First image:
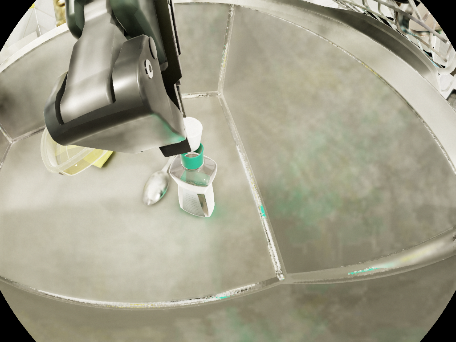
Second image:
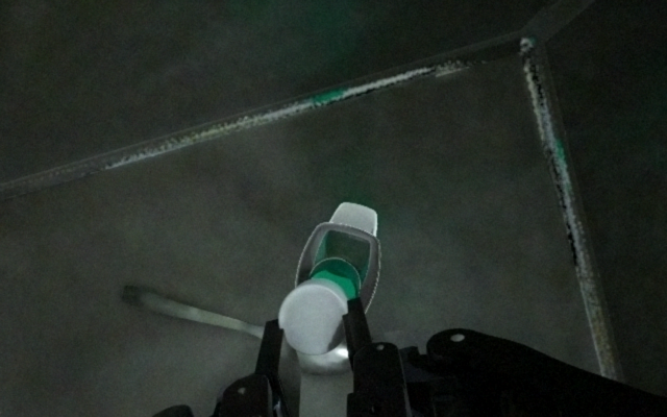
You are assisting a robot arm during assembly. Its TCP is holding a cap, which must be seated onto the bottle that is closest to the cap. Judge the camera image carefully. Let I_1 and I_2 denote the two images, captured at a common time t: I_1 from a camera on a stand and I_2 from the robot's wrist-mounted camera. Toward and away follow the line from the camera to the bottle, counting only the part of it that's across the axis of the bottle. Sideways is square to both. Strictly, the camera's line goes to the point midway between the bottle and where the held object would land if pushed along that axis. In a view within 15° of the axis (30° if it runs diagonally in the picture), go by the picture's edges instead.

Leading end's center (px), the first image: x=186, y=141
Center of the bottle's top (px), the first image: x=191, y=148
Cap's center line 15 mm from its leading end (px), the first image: x=187, y=129
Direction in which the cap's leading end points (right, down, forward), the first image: [-0.24, 0.53, 0.82]
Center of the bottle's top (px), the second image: x=330, y=294
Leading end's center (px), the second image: x=318, y=310
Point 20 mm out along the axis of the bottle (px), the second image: x=324, y=310
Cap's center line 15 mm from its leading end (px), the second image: x=314, y=318
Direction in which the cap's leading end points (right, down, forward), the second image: [0.08, 0.04, 1.00]
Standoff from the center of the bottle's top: 3.7 mm
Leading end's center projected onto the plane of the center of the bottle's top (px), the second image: x=320, y=307
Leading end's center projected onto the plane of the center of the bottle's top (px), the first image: x=186, y=144

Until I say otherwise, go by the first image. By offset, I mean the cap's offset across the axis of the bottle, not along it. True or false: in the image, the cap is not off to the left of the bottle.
False

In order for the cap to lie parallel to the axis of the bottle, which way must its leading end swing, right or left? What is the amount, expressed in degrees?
Right, 7.2°

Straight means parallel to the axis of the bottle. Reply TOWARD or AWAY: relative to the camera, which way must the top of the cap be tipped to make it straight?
AWAY

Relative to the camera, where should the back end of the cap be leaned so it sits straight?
Away from the camera

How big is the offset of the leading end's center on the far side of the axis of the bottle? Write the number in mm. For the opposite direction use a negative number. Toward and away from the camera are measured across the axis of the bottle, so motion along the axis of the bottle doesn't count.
4.9

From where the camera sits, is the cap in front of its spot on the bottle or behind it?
behind
